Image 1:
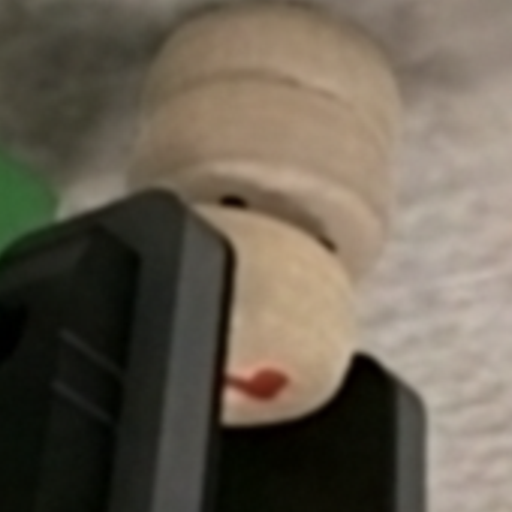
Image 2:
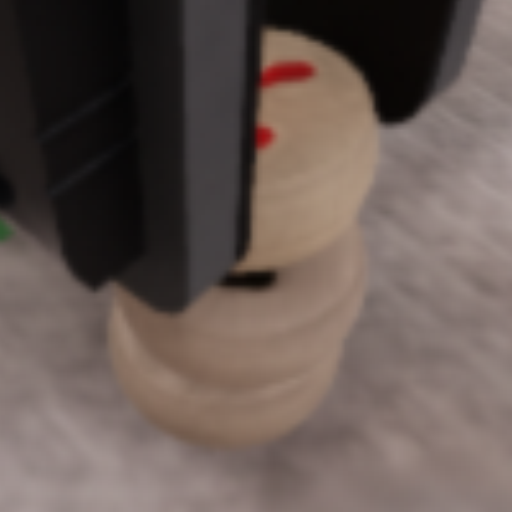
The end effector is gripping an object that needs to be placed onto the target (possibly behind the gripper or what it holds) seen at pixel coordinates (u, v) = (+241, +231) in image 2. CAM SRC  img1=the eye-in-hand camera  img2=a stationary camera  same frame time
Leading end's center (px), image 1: (221, 269)
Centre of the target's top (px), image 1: (255, 244)
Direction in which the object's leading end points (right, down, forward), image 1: [0.13, -0.85, 0.50]
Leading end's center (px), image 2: (237, 187)
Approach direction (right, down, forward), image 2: [-0.03, 0.61, 0.79]
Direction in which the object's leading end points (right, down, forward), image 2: [0.03, 0.64, 0.77]
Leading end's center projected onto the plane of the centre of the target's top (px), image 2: (236, 210)
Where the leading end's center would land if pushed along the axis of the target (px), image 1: (224, 241)
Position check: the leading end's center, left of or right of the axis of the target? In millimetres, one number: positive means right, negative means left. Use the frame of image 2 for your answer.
-0.6
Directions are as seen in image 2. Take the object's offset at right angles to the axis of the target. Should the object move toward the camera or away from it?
toward
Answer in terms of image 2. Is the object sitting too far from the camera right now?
Yes
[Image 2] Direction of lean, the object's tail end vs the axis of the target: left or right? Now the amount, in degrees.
3 degrees left
